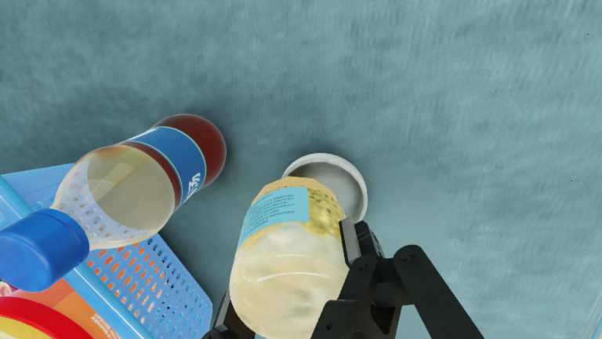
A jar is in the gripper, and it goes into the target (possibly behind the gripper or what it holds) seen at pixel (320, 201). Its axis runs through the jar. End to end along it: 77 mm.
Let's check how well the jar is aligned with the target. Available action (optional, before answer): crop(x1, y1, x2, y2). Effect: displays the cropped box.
crop(180, 89, 430, 339)
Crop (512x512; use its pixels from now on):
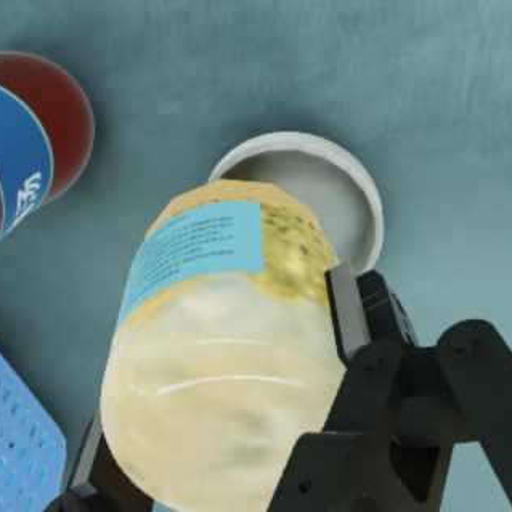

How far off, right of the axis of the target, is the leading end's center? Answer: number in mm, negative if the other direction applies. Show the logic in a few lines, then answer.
Leading end at (236, 261), target at (287, 230)
Gap along the axis ≈ 26.8 mm
Pushed straight in, it lands at (248, 225)
Its miss has a component of 38.6 px left
Scale that way ≈ 2.68 px/mm
Offset = 38.6 / 2.68 = 14.4 mm
So: -14.4

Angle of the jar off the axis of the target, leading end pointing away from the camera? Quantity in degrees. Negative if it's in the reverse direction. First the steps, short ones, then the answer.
If it were straight, the jar would be seen about 32° from end-on
It's seen about 34° from end-on
Its back end leans 34 - 32 = 2° away from the camera, so its leading end points toward the camera
So: -2

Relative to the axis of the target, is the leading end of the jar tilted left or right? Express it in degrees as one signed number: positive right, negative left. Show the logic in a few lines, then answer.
Leading end at (236, 261)
50 mm back along its center line: (236, 368)
If it were straight, that would be at (204, 357)
The difference has a component of 34.0 px right
At about 3.76 px/mm, that's 34.0 / 3.76 = 9.0 mm
Its back end leans asin(9.0 / 50) = 10° that way, so its leading end points left
So: -10
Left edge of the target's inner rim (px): (204, 206)
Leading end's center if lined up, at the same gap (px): (279, 267)
